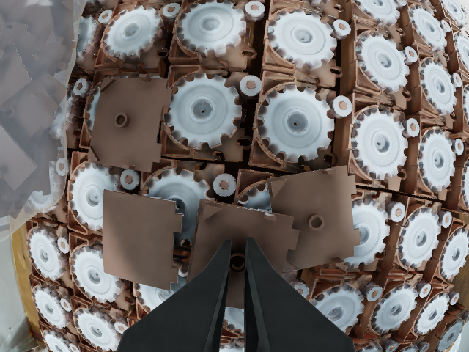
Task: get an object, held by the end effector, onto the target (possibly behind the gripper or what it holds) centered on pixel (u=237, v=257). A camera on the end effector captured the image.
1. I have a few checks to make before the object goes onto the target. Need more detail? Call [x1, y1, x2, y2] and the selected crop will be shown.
[170, 100, 400, 330]
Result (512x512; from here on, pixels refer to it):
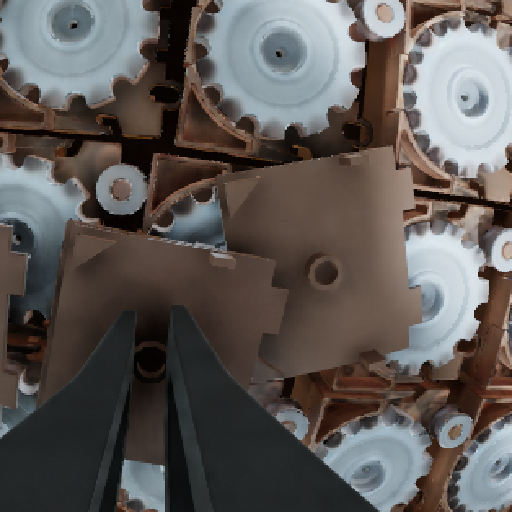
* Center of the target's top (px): (150, 350)
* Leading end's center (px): (161, 359)
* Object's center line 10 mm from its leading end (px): (162, 373)
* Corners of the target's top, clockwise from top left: (65, 218), (280, 260), (225, 458), (32, 422)
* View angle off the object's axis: 19.2°
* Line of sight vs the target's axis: 22.1°
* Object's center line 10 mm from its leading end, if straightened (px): (160, 376)
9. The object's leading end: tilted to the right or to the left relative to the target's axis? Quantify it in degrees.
1.2° left
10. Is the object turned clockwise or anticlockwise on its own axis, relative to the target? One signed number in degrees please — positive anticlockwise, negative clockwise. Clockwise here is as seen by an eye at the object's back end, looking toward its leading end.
0.7
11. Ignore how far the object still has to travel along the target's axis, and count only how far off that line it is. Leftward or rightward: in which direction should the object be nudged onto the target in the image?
Leftward
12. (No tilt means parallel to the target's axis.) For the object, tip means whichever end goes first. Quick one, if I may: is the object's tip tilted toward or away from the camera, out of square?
Away
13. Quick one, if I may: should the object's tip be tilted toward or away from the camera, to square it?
Toward
